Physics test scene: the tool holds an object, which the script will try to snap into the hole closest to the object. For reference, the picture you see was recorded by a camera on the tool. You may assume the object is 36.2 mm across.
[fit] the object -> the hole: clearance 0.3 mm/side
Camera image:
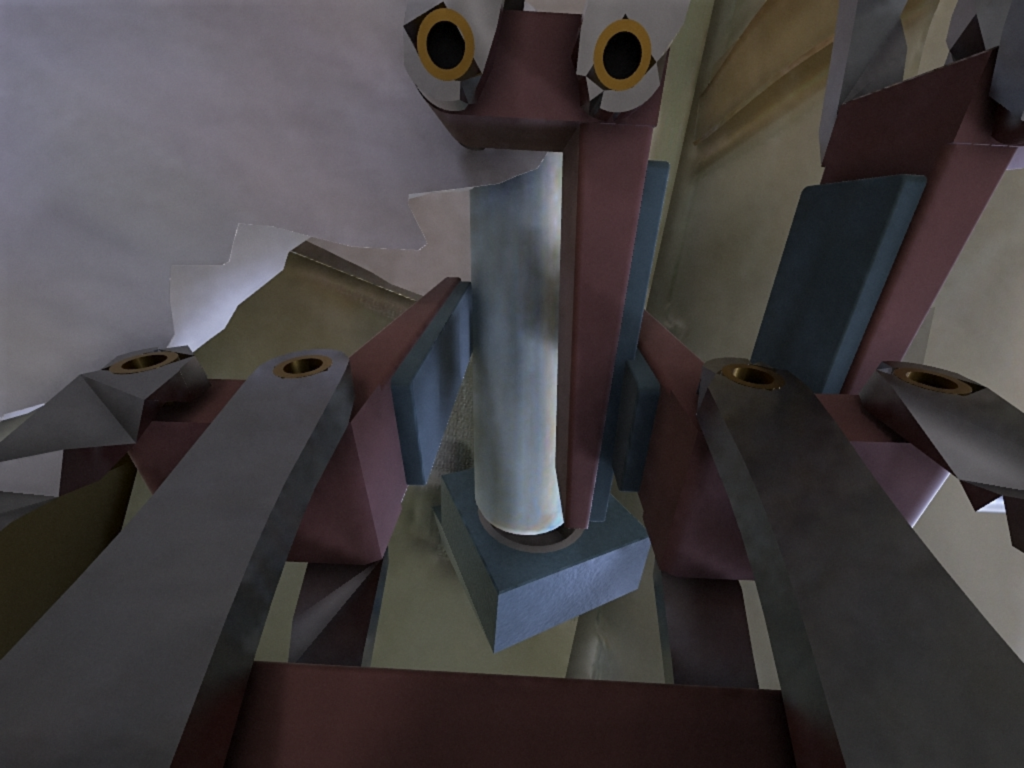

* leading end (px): (525, 500)
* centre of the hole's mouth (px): (532, 509)
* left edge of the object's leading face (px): (478, 497)
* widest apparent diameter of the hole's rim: 94 px
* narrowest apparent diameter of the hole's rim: 65 px
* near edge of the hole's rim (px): (528, 545)
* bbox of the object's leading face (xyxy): [477, 472, 574, 536]
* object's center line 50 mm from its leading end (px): (527, 370)
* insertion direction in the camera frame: [-0.07, 0.91, 0.41]
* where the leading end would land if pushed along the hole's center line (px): (523, 526)
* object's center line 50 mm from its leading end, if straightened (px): (539, 372)
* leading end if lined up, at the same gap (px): (534, 483)

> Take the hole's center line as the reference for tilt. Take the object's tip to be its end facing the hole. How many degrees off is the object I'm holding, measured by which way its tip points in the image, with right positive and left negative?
4.4°

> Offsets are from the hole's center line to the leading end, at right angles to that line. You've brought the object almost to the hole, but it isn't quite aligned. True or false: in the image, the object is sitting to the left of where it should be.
True

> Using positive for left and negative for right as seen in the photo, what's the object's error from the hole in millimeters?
+2.6 mm

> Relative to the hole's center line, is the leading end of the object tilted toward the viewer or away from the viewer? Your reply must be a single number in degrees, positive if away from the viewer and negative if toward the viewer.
-0.9

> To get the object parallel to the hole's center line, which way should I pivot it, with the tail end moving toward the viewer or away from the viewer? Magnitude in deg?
toward, 0.9°

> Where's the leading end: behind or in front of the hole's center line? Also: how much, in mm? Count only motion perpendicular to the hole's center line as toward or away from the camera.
in front, 9.9 mm
